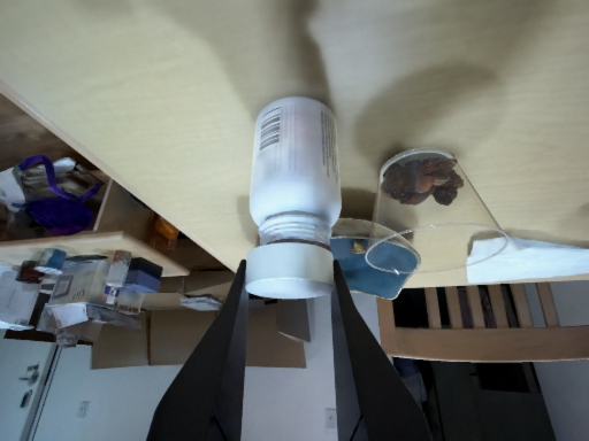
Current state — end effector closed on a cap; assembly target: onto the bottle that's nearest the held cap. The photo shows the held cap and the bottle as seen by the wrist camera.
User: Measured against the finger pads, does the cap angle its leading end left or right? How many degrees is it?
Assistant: 0.1° right
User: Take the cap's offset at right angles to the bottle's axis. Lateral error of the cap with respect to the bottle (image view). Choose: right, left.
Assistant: Left
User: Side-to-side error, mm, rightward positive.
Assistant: -3 mm
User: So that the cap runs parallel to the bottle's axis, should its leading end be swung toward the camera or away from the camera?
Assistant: away
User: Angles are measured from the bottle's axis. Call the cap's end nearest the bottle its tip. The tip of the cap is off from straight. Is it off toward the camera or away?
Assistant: toward
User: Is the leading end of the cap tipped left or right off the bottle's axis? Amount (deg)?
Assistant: 0.4° left
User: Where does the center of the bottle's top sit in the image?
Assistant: [295, 253]
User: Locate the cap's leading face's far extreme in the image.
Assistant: [289, 269]
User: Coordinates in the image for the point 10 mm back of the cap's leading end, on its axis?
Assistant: [289, 276]
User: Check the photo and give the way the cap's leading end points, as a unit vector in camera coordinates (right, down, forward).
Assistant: [0.00, -0.91, 0.42]
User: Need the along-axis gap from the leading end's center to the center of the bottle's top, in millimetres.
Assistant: 1
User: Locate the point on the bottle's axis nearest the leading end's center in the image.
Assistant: [295, 256]
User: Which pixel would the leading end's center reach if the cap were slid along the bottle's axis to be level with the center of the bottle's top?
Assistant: [289, 255]
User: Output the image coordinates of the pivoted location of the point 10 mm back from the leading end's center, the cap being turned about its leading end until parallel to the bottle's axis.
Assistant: [289, 276]
